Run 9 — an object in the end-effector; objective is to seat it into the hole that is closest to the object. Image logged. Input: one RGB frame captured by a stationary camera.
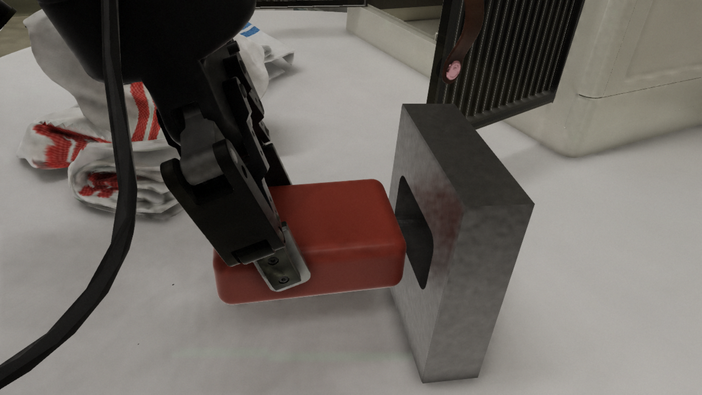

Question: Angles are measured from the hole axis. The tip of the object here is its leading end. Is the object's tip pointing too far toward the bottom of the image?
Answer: No

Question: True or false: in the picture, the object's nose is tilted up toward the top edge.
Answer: True

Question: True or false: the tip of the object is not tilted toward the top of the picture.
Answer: False

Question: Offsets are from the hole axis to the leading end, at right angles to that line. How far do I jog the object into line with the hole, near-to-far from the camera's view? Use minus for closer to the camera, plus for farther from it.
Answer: -3.6 mm

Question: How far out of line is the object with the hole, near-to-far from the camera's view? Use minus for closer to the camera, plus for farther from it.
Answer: +3.6 mm

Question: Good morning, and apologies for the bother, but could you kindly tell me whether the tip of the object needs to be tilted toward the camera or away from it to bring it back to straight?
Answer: Away
